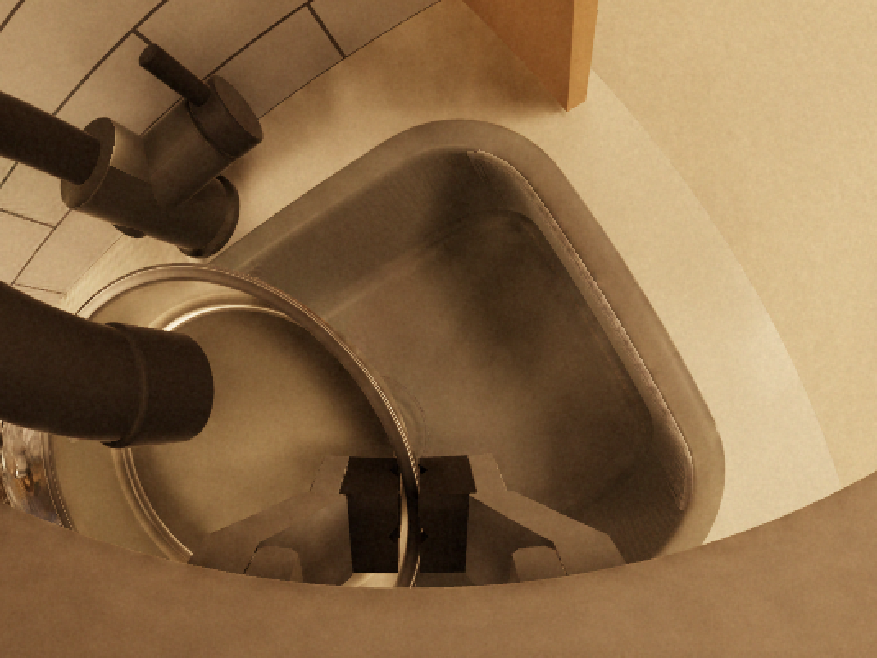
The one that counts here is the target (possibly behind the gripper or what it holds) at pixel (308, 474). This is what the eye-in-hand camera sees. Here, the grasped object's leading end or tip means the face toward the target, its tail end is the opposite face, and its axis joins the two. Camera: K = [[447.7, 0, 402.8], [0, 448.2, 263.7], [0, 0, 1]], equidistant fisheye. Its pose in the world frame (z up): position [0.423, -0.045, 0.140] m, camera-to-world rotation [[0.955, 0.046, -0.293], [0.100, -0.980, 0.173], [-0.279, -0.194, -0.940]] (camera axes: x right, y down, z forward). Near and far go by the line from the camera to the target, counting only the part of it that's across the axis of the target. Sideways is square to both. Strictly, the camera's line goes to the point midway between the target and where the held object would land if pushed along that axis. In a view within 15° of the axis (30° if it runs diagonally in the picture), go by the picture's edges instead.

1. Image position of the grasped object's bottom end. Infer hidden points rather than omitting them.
(246,459)
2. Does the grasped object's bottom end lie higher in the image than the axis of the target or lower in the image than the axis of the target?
Higher
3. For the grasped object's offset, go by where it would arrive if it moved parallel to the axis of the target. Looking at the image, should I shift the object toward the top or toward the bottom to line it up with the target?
Shift it toward the bottom of the image.
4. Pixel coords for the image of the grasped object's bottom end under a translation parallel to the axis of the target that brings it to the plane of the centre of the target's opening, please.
(313,438)
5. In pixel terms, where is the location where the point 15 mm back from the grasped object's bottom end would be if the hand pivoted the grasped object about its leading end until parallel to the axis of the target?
(209,470)
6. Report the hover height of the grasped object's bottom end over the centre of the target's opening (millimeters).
38.5
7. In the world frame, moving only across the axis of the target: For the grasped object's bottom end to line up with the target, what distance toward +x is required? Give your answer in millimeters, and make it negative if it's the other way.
-0.8
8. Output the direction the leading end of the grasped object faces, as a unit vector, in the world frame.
[-0.19, 0.07, -0.98]
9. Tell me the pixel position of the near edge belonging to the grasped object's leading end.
(387,395)
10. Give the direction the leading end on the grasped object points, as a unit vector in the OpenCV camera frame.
[0.10, 0.11, 0.99]
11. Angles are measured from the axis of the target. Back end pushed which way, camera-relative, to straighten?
Away from the camera.
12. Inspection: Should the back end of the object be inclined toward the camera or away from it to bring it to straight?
The back end should be inclined 7° away from the camera.
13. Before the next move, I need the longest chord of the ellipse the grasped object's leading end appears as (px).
313
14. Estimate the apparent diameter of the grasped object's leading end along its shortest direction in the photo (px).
262
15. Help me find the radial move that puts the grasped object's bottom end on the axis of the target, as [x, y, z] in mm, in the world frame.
[-0.8, -13.3, 0.0]
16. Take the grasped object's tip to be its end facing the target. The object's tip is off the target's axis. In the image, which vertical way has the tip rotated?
Up
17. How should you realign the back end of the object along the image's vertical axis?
Tilt it up
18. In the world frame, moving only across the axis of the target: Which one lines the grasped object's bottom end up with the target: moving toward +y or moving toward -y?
-y
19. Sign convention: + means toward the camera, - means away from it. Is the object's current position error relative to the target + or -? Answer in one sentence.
The error is +.
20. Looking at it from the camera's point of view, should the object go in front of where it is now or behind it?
behind
